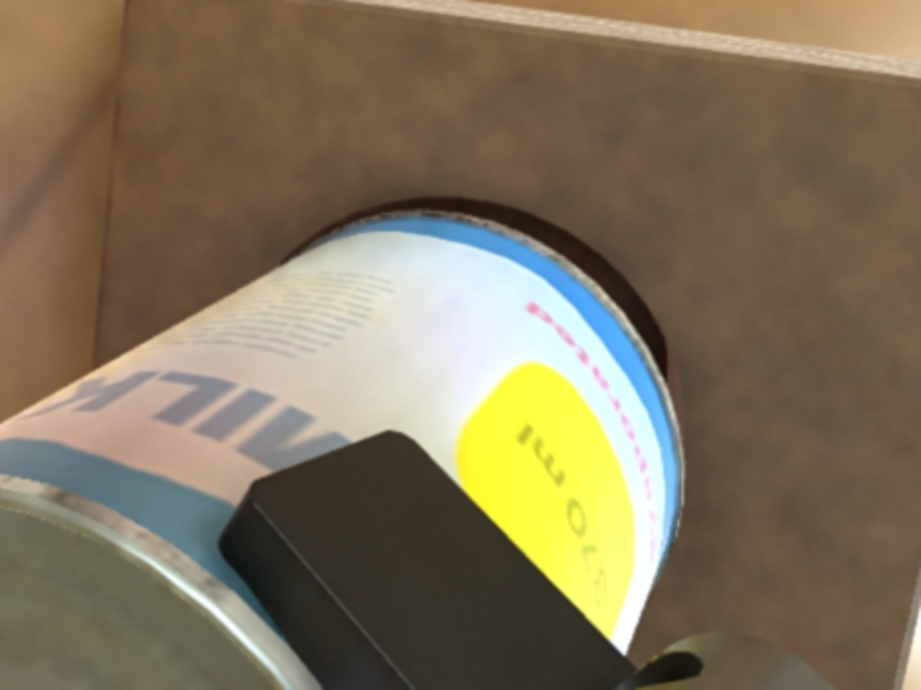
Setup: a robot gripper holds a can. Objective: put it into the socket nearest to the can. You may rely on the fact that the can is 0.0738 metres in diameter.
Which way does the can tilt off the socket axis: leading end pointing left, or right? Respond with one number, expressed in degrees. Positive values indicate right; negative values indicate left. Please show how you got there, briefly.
Leading end at (443, 439)
50 mm back along its center line: (301, 601)
If it were straight, that would be at (409, 622)
The difference has a component of 110.8 px left
At about 8.48 px/mm, that's 110.8 / 8.48 = 13.1 mm
Its back end leans asin(13.1 / 50) = 15° that way, so its leading end points right
So: 15
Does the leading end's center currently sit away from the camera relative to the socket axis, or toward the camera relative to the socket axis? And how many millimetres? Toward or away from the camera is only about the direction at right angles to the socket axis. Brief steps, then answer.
Leading end at (443, 439), socket at (446, 421)
Gap along the axis ≈ 10.1 mm
Pushed straight in, it lands at (447, 413)
Its miss has a component of 7.5 px toward the camera
Scale that way ≈ 5.69 px/mm
Offset = 7.5 / 5.69 = 1.3 mm
So: toward, 1.3 mm
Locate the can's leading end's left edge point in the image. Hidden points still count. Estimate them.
(239, 367)
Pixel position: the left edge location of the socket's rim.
(225, 372)
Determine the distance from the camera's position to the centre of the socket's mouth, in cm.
20.8 cm
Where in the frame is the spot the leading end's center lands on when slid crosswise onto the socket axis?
(441, 447)
